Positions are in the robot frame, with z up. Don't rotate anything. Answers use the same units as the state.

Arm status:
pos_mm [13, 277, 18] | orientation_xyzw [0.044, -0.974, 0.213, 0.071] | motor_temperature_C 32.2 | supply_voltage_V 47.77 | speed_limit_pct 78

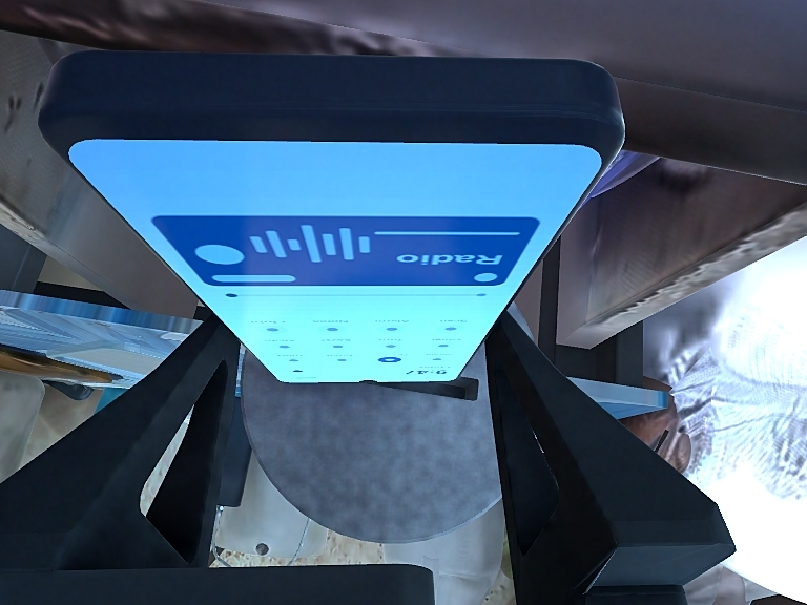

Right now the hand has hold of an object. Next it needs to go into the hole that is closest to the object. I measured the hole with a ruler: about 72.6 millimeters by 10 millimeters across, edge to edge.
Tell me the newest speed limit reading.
78%
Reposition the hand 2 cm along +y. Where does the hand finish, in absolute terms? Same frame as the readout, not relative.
[13, 297, 18]
